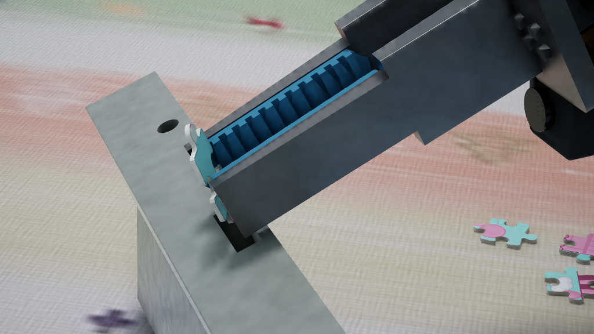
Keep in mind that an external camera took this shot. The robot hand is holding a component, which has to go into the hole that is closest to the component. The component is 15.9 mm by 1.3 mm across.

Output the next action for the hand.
Twist the component 24.2 degrees counterclockwise, as seen from its rear end. Then guide it straight in.

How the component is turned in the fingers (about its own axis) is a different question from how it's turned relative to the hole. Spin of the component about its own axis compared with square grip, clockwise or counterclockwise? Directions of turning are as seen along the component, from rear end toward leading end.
clockwise

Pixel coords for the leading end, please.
(233, 220)

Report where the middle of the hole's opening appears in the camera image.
(236, 227)

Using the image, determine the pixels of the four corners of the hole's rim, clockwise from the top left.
(212, 215), (236, 203), (261, 239), (237, 252)

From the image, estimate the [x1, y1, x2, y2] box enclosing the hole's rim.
[212, 203, 261, 252]

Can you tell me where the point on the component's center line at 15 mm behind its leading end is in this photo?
(210, 173)

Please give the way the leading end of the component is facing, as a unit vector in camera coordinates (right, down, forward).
[0.36, 0.79, 0.50]

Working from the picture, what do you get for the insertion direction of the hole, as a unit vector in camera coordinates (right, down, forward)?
[0.35, 0.79, 0.50]

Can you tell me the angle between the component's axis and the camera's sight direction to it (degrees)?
59.4

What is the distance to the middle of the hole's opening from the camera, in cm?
35.0 cm

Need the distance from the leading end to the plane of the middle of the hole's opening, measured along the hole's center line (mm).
2.1

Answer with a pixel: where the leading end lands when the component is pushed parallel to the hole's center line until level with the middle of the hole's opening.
(236, 226)
